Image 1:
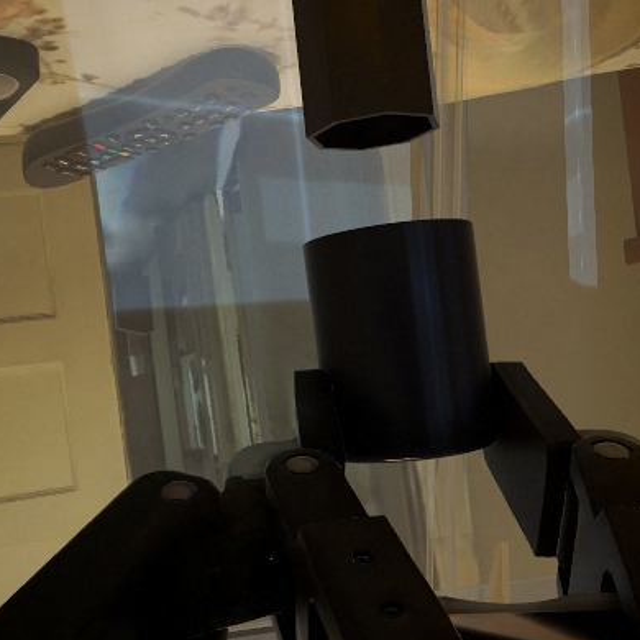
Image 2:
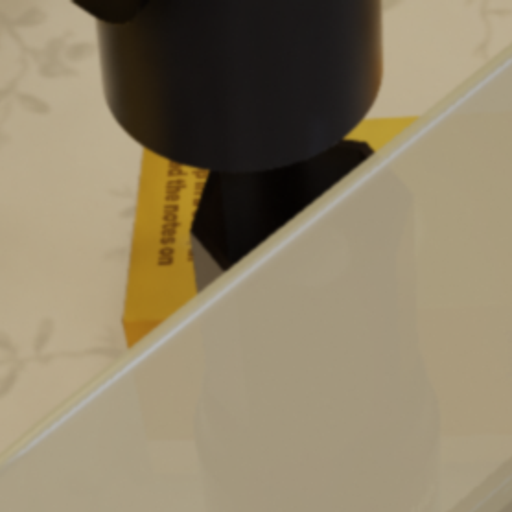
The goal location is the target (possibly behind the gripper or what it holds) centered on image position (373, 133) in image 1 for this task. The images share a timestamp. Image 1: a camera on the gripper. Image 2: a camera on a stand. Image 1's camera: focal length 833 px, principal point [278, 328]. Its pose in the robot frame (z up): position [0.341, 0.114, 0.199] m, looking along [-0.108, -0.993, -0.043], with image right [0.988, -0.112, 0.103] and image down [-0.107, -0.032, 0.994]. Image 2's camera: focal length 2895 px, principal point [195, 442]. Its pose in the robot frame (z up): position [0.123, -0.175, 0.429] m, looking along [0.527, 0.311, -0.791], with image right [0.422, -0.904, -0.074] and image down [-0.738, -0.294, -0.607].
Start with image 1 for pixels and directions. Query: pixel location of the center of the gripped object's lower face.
[386, 235]

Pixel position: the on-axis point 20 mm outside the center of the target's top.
[383, 225]

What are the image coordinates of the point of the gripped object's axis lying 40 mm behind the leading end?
[410, 431]

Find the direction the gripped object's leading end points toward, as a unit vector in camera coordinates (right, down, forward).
[-0.12, -0.99, 0.03]

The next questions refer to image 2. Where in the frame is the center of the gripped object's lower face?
[242, 70]

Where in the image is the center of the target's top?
[300, 211]

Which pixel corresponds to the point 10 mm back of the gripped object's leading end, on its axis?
[238, 10]

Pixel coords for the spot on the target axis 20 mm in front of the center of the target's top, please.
[293, 102]

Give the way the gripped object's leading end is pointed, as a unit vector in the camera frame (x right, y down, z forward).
[0.06, 0.62, 0.79]

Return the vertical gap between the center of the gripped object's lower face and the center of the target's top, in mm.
23.0 mm

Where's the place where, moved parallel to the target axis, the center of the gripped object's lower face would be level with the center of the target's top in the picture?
[253, 197]

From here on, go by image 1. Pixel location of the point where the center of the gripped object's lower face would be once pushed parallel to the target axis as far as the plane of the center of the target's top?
[374, 124]

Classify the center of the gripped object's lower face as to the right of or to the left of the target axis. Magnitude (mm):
right, 0.3 mm

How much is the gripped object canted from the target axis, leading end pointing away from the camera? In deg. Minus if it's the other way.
-1

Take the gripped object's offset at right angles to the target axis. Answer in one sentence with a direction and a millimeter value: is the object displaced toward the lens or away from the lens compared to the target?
It is displaced 6.8 mm toward the lens.

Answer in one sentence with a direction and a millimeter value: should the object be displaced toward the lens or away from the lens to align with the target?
It should be displaced 6.8 mm away from the lens.

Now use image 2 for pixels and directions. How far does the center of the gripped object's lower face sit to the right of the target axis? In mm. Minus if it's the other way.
-6.0
